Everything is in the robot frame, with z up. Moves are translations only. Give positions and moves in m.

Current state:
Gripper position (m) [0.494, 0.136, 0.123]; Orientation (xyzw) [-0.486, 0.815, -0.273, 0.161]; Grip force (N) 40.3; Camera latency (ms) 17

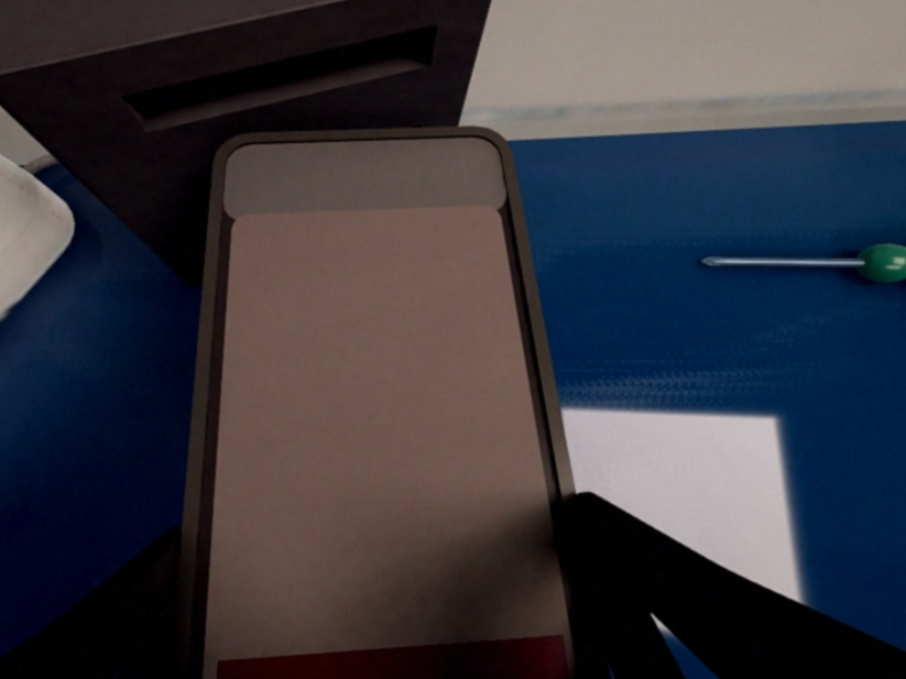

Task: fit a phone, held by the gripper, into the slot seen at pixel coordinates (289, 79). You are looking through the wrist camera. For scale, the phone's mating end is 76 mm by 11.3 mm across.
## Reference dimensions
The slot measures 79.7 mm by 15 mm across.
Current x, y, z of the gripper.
[0.494, 0.136, 0.123]
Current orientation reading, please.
[-0.486, 0.815, -0.273, 0.161]
